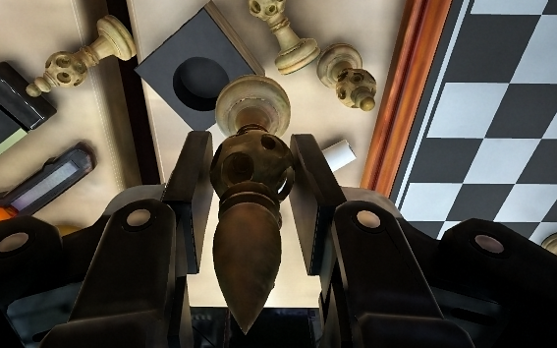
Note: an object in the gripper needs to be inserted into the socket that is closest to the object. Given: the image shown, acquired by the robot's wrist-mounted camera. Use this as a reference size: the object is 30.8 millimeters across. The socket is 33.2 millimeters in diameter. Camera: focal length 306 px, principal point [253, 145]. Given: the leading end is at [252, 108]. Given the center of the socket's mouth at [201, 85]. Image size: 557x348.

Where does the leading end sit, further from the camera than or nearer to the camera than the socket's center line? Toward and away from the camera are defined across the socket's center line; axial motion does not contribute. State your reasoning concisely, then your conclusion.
Leading end at [252, 108], socket at [201, 85]
Gap along the axis ≈ 53.0 mm
Pushed straight in, it lands at [253, 69]
Its miss has a component of 28.4 px nearer to the camera
Scale that way ≈ 1.67 px/mm
Offset = 28.4 / 1.67 = 17.0 mm
Answer: nearer
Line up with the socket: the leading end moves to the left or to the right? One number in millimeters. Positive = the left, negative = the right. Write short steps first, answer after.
Leading end at [252, 108], socket at [201, 85]
Gap along the axis ≈ 53.0 mm
Pushed straight in, it lands at [253, 69]
Its miss has a component of 46.9 px to the right
Scale that way ≈ 1.76 px/mm
Offset = 46.9 / 1.76 = 26.6 mm
Answer: +26.6
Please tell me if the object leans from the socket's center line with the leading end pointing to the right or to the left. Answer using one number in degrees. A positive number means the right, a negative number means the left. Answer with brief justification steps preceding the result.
Leading end at [252, 108]
50 mm back along its center line: [252, 184]
If it were straight, that would be at [252, 184]
The difference has a component of 0.5 px to the right
At about 3.53 px/mm, that's 0.5 / 3.53 = 0.1 mm
Its tail end leans asin(0.1 / 50) = 0° that way
Answer: 0
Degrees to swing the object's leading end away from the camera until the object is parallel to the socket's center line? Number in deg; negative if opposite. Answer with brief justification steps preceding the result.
Leading end at [252, 108]
50 mm back along its center line: [252, 184]
If it were straight, that would be at [252, 184]
The difference has a component of 0.1 px nearer to the camera
At about 2.85 px/mm, that's 0.1 / 2.85 = 0.0 mm
Its tail end leans asin(0.0 / 50) = 0° that way
Answer: 0
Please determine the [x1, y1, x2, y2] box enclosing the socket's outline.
[172, 56, 229, 111]
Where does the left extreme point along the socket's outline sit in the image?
[172, 78]
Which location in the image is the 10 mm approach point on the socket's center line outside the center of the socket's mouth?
[198, 91]
